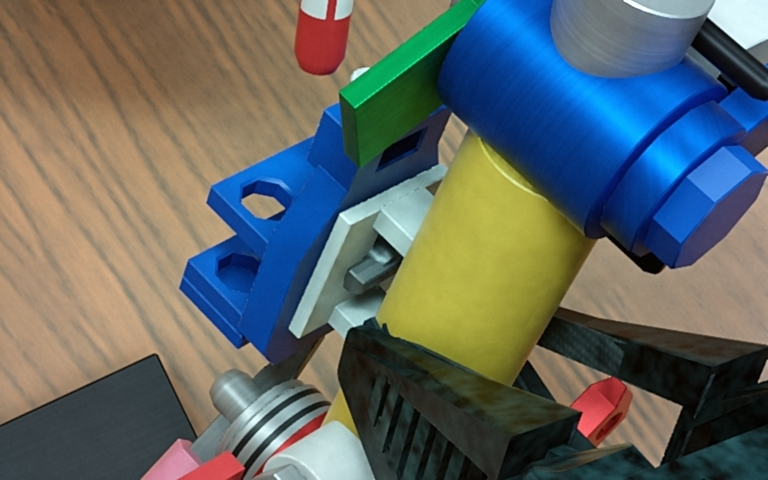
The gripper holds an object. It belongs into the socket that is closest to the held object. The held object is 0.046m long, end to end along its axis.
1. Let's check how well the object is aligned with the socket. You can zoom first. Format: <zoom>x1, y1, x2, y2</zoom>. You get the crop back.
<zoom>60, 0, 430, 370</zoom>
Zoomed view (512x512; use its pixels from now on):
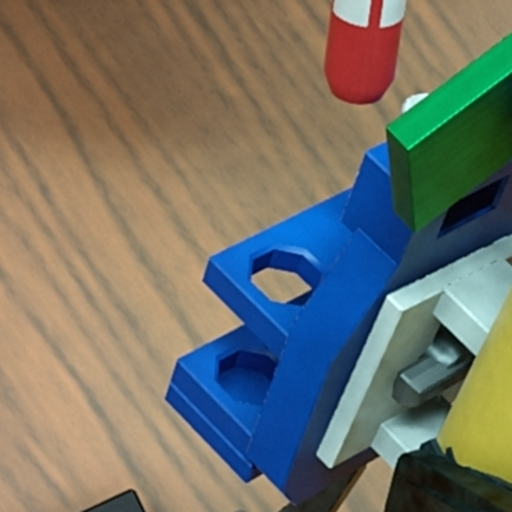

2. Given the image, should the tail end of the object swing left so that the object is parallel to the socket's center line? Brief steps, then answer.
Leading end at x=356, y=91
10 mm back along its center line: x=365, y=22
If it were straight, that would be at x=378, y=32
The difference has a component of 15.3 px left
At about 8.19 px/mm, that's 15.3 / 8.19 = 1.9 mm
Its tail end leans asin(1.9 / 10) = 11° that way, so its leading end points right
Final answer: No

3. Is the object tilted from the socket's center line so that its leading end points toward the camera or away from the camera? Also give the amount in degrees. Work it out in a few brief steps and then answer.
Leading end at x=356, y=91
10 mm back along its center line: x=365, y=22
If it were straight, that would be at x=378, y=32
The difference has a component of 7.1 px away from the camera
At about 5.12 px/mm, that's 7.1 / 5.12 = 1.4 mm
Its tail end leans asin(1.4 / 10) = 8° that way, so its leading end points toward the camera
Final answer: Toward, 8°

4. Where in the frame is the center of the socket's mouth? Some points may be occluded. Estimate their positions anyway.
x=287, y=274

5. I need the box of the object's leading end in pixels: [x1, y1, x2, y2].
[325, 75, 387, 108]

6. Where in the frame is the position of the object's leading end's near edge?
x=349, y=107

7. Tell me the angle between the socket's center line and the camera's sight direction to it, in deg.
46°

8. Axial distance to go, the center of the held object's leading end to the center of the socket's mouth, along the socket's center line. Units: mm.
34.1 mm

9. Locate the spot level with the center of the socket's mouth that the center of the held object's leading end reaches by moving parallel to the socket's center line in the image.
x=288, y=275
